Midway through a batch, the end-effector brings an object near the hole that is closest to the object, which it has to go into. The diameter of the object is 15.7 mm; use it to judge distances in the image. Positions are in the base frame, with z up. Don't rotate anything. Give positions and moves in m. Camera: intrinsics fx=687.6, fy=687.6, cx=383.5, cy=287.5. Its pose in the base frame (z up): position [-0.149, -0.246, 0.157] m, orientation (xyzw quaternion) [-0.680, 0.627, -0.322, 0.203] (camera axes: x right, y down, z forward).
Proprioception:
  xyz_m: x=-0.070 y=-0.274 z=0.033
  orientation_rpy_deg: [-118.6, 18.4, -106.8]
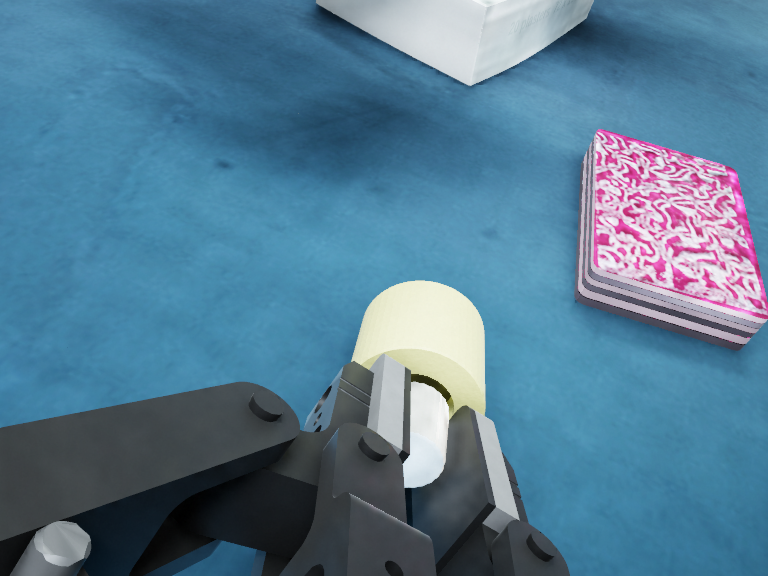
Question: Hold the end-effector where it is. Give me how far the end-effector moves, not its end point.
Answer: x=0.000 y=0.000 z=0.000
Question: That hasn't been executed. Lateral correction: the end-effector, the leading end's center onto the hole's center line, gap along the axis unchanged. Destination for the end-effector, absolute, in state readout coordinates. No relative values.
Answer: x=-0.071 y=-0.274 z=0.030
